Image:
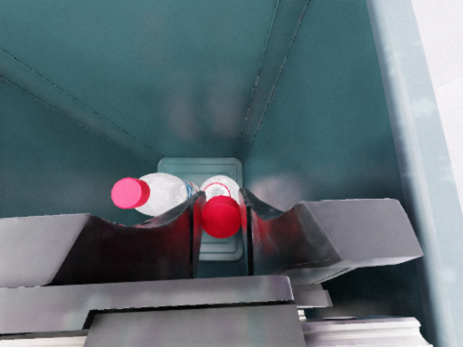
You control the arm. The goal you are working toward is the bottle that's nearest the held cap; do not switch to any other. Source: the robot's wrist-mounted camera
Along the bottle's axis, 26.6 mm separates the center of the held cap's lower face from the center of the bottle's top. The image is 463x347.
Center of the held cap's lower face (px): x=221, y=212
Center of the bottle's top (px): x=215, y=196
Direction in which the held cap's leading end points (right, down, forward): [0.00, -0.28, 0.96]
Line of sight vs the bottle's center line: 6 degrees
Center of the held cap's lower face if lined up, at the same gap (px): x=211, y=196
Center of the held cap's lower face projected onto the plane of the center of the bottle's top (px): x=223, y=210

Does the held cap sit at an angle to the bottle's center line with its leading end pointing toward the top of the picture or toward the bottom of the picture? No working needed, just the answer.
Up

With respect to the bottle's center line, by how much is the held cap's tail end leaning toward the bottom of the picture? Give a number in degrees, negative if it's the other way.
25

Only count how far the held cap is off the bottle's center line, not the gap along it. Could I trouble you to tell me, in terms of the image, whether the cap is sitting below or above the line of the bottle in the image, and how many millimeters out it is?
Below, 12.9 mm

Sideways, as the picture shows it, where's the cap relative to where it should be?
Too far right

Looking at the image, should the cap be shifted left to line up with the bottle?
Yes
